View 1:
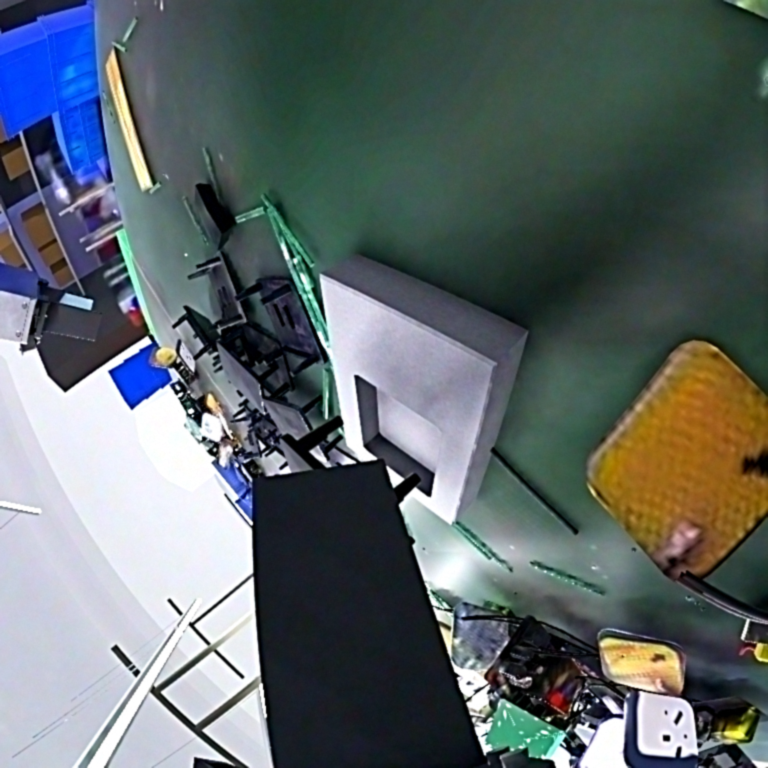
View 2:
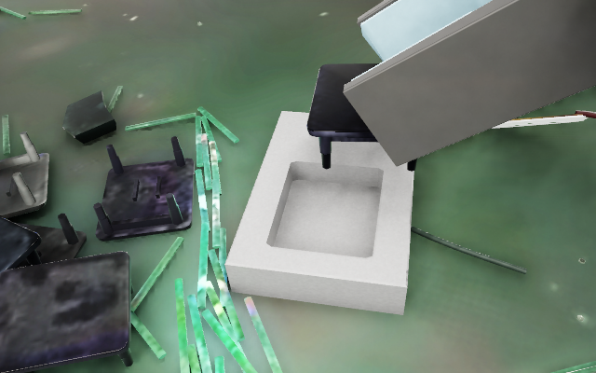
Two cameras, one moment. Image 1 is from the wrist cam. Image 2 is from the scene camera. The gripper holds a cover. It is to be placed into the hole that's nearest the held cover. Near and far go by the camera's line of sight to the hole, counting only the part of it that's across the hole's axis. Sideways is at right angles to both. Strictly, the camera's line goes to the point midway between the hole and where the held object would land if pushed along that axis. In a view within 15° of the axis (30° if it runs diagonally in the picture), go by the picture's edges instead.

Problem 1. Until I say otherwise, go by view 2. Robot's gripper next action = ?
Tilt the cover's back end 3° closer to the camera, pivoting on its leading end. Roll it 3° clockwise, as seen from its back end. Move the cover 15.6 mm left and 12.7 mm closer to the camera. Then guide it straight in.
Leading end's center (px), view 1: (378, 484)
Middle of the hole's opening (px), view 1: (395, 440)
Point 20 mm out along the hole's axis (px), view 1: (357, 475)
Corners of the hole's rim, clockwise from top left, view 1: (353, 371), (442, 430), (431, 499), (362, 448)
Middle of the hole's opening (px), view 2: (328, 204)
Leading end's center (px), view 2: (371, 136)
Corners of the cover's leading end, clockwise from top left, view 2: (333, 106), (414, 106), (416, 171), (321, 169)
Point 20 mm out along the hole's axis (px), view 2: (326, 165)
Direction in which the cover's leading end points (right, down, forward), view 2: [0.09, 0.75, 0.65]
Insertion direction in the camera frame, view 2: [0.06, 0.72, 0.69]
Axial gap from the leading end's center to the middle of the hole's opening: 22.9 mm
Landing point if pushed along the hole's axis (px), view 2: (368, 182)
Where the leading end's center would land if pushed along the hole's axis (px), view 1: (427, 437)
